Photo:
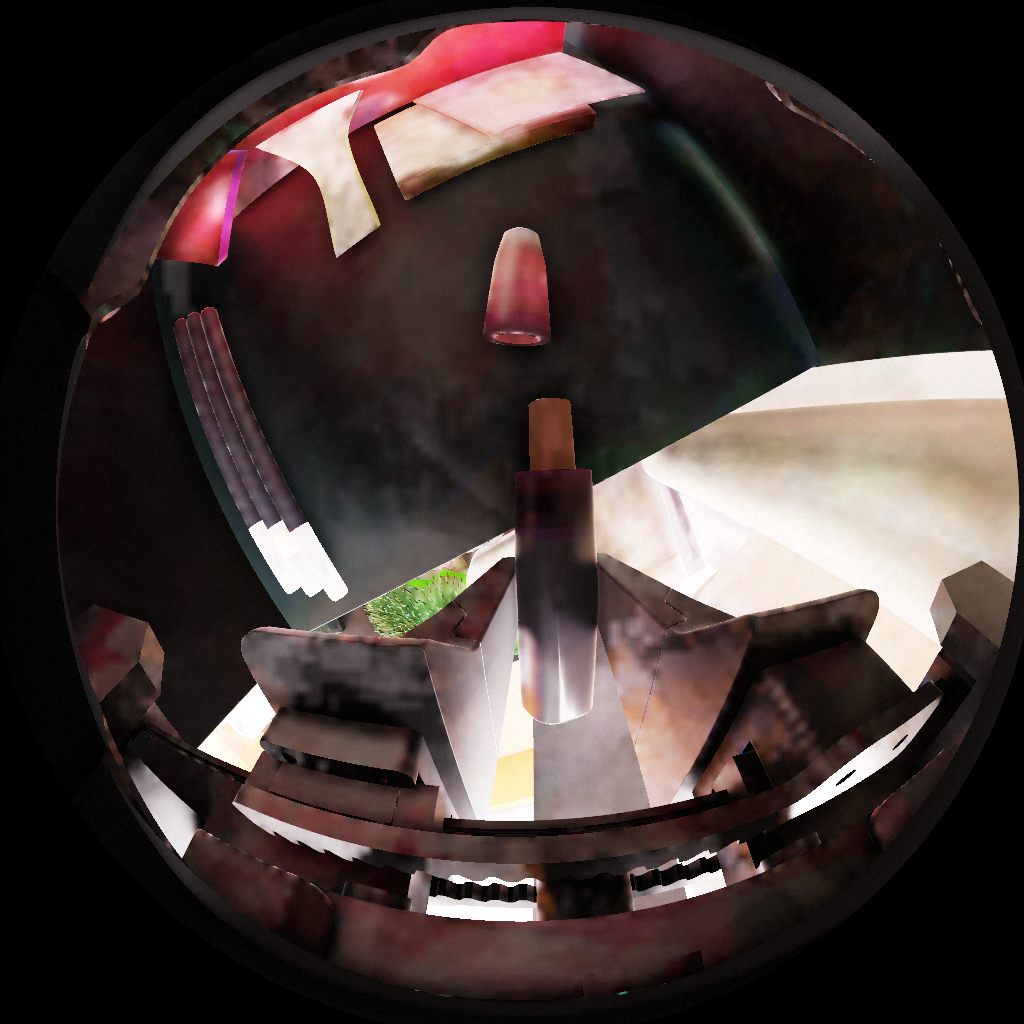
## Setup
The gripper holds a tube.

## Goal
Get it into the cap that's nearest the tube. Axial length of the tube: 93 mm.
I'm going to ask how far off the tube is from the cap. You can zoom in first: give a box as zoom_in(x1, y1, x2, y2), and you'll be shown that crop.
zoom_in(400, 250, 690, 540)
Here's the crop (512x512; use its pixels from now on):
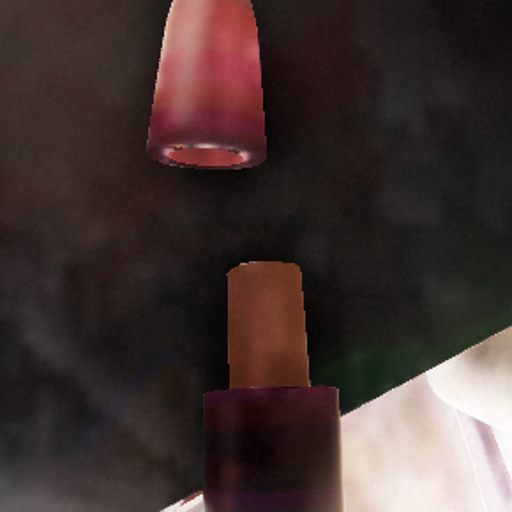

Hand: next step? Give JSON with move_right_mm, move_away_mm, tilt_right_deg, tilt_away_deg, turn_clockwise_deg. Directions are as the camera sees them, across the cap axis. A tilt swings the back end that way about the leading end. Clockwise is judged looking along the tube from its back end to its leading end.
{"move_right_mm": -9.9, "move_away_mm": 1.1, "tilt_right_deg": -6, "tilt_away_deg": 9, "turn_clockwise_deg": 0}
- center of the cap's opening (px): (206, 157)
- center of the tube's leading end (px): (263, 268)
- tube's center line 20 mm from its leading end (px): (270, 394)
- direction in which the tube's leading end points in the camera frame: [-0.05, -1.00, -0.07]
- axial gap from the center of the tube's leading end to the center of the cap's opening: 18.0 mm
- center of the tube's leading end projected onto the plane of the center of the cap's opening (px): (268, 158)
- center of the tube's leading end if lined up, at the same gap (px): (201, 265)
